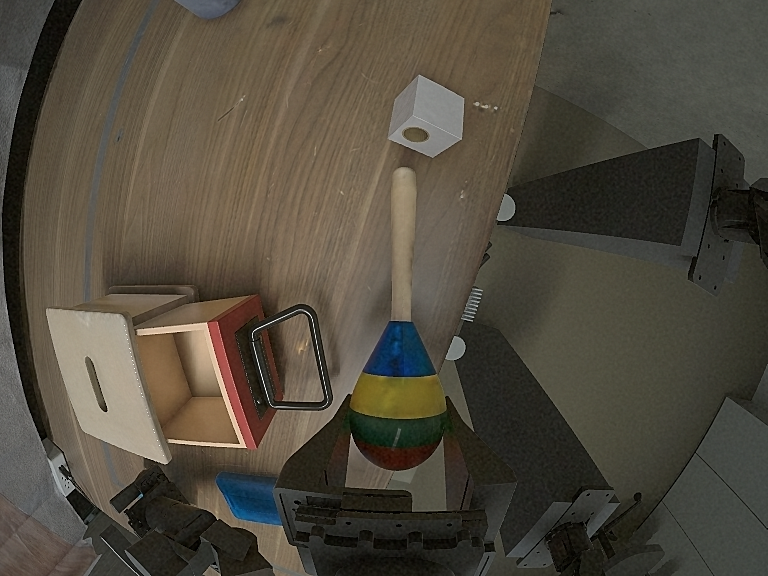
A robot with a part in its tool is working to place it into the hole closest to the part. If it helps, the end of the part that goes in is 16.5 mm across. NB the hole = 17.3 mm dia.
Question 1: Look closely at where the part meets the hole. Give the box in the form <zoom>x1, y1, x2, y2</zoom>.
<zoom>290, 80, 480, 270</zoom>
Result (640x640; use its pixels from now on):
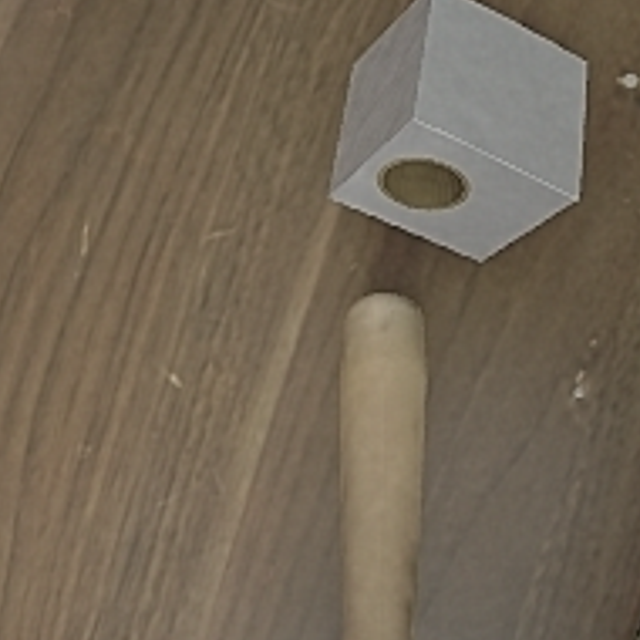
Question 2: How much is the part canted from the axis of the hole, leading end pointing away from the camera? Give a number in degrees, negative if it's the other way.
0
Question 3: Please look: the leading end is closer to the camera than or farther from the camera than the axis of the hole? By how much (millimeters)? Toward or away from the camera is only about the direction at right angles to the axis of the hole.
Closer, 2.7 mm
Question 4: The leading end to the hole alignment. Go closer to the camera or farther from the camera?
Farther
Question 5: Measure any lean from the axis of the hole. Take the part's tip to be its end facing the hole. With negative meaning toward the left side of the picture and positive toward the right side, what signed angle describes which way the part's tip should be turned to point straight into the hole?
+7°
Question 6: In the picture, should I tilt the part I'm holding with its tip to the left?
No
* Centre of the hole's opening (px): (423,184)
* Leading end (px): (384,304)
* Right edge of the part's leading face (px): (419,305)
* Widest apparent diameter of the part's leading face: 69 px
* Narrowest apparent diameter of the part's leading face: 32 px
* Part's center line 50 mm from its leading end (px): (380,544)
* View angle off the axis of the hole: 55°
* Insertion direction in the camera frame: [0.15, -0.98, 0.13]
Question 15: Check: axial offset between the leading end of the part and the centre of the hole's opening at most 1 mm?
No
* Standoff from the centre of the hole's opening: 32.4 mm
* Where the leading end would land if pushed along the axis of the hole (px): (404,174)
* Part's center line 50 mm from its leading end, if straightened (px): (348,540)
